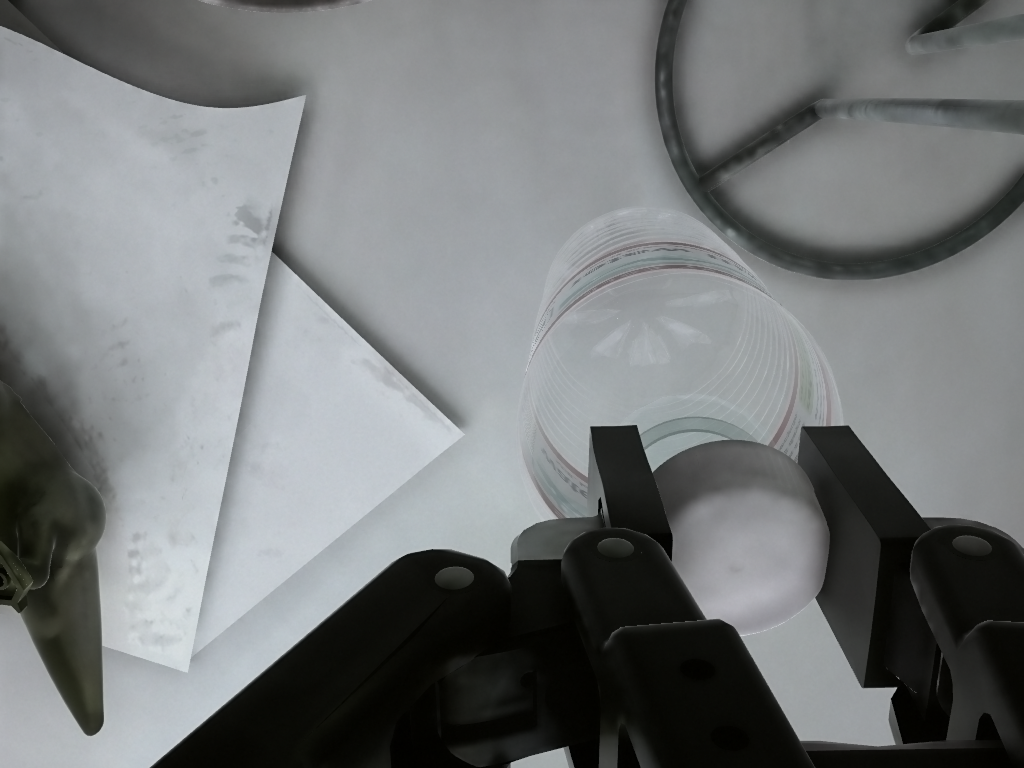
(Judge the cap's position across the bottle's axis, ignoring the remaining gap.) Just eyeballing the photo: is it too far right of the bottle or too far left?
It's too far right.
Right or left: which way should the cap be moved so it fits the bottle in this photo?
left
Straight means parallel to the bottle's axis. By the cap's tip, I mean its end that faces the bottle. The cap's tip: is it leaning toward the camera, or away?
toward
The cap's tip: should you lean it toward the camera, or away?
away
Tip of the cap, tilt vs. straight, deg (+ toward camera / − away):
14°
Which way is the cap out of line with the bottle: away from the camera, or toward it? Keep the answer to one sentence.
It is out of line toward the camera.
